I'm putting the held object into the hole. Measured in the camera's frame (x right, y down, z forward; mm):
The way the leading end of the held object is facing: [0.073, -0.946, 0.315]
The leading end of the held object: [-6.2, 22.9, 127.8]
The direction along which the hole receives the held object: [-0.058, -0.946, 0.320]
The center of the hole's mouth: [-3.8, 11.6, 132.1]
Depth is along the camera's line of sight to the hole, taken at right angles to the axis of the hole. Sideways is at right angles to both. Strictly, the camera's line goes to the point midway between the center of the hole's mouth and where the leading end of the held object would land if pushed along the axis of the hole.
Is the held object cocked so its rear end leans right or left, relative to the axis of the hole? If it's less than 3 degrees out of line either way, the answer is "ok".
left
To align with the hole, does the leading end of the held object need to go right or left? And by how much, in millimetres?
right, 3.2 mm
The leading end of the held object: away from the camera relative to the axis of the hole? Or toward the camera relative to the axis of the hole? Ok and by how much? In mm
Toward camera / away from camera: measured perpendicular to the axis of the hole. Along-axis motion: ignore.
toward, 0.4 mm
